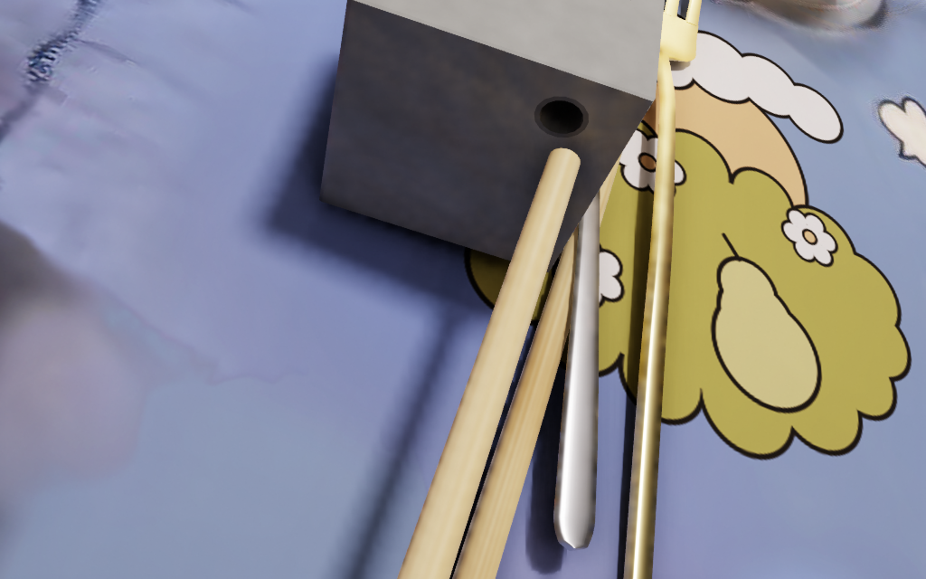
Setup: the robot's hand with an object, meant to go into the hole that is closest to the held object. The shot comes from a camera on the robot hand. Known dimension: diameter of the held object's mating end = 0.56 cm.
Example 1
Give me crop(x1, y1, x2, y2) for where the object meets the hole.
crop(420, 70, 650, 300)
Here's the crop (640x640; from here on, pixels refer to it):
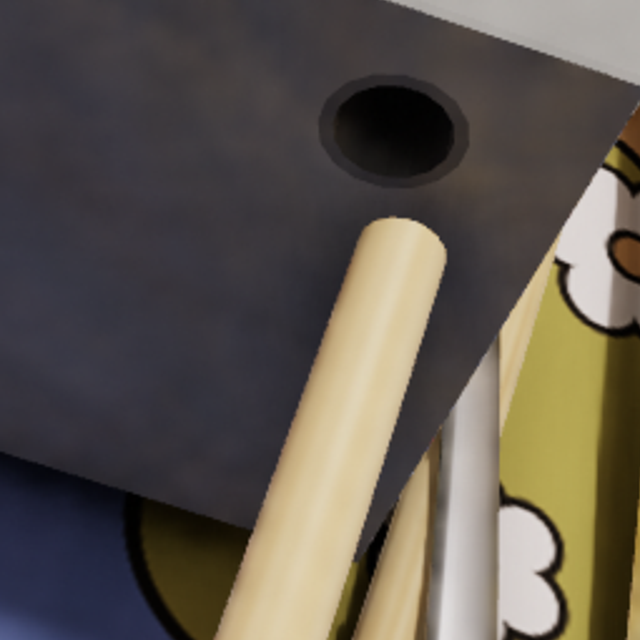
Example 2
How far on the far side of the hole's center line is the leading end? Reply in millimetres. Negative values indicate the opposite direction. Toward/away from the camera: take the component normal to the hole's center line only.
5.0
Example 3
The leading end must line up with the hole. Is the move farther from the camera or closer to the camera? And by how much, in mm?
Closer, 5.0 mm
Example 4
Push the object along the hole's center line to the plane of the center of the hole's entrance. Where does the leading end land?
(412, 198)
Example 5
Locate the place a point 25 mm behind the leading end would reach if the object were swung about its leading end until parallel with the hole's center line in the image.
(346, 574)
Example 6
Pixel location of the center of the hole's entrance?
(393, 132)
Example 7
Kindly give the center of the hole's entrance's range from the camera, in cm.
13.5 cm
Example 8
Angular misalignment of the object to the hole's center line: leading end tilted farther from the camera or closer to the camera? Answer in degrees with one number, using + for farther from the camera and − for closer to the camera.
0
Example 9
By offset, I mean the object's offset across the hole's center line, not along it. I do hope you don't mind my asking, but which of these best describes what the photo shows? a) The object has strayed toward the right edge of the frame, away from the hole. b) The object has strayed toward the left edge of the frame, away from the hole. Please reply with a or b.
a
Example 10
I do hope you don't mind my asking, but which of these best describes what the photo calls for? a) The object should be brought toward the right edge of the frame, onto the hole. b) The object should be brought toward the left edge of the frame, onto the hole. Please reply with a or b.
b
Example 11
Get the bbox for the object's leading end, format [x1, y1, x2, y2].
[362, 208, 448, 274]
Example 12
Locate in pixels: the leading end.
(405, 241)
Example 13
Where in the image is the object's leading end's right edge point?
(449, 252)
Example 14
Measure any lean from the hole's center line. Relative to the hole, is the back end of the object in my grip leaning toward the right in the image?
No
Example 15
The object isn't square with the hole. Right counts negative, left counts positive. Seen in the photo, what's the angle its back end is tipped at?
6°
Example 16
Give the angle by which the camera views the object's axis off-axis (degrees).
46 deg
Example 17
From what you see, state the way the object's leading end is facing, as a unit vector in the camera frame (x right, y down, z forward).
[0.31, -0.79, 0.53]
